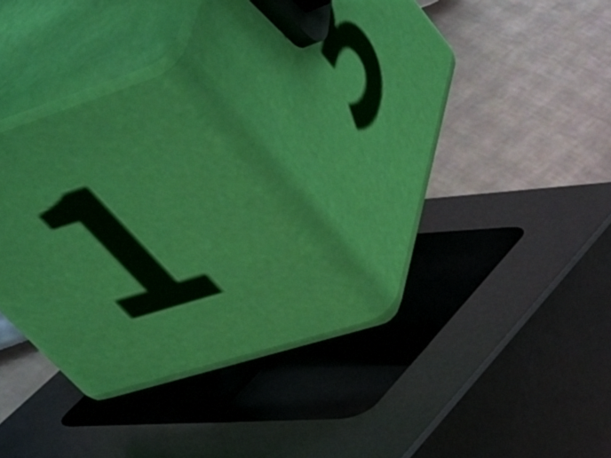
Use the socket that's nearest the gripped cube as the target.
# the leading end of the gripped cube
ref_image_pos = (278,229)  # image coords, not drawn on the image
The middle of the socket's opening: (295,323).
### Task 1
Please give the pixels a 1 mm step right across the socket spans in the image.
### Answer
5.1

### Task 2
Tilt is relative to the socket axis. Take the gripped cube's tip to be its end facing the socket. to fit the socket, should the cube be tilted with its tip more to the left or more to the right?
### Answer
left

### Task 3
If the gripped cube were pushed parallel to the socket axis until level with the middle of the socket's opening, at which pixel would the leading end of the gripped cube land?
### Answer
(313,318)

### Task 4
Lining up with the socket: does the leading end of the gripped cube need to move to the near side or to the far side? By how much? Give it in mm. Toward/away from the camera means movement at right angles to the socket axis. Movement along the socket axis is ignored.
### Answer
1 mm to the far side

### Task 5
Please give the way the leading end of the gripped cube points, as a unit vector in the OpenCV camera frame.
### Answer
[0.53, 0.61, 0.60]

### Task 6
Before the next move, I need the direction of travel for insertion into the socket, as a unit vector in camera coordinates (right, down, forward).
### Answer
[0.31, 0.86, 0.40]

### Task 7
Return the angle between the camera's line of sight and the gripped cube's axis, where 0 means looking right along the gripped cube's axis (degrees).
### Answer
58

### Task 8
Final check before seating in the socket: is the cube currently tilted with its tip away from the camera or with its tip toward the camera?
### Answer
It is tilted with its tip 14° away from the camera.

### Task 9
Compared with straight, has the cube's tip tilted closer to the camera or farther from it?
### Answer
Farther from the camera.

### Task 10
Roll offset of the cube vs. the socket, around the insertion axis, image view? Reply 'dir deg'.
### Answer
ccw 9

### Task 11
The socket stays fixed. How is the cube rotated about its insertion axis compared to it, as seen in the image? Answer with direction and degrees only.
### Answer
counterclockwise 9 degrees

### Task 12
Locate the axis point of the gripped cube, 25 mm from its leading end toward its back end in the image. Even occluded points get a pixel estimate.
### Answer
(202,143)

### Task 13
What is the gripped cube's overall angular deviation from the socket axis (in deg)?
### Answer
22
